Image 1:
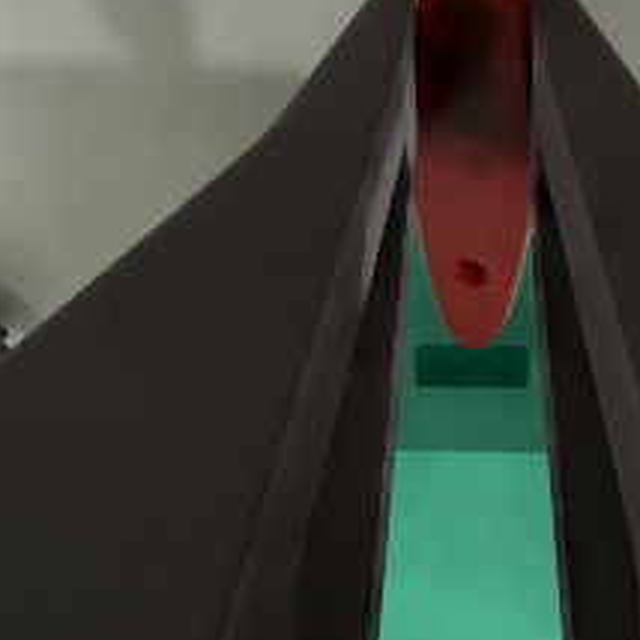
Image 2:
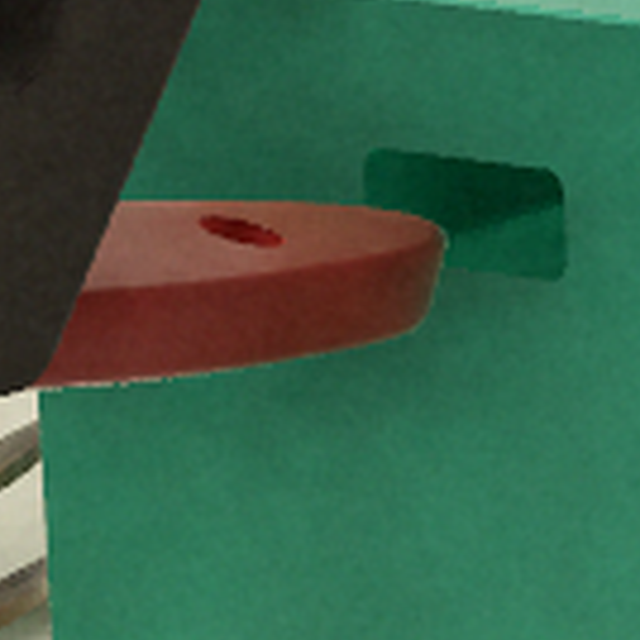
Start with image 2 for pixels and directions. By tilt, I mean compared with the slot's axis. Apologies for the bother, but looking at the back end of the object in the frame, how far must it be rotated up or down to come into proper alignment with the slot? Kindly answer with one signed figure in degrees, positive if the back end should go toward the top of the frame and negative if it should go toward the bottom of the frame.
-8°
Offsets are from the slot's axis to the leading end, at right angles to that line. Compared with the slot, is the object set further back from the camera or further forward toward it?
Further back
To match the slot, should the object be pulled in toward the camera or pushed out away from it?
Pulled in
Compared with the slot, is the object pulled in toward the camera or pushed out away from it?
Pushed out
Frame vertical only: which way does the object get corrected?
Toward the top
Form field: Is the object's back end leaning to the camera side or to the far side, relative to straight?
The back end leans 3° to the camera side.
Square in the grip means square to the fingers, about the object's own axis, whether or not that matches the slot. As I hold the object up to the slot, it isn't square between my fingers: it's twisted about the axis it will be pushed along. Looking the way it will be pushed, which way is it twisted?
Clockwise
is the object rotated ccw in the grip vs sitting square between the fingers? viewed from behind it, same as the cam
no
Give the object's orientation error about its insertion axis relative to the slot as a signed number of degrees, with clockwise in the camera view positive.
14°
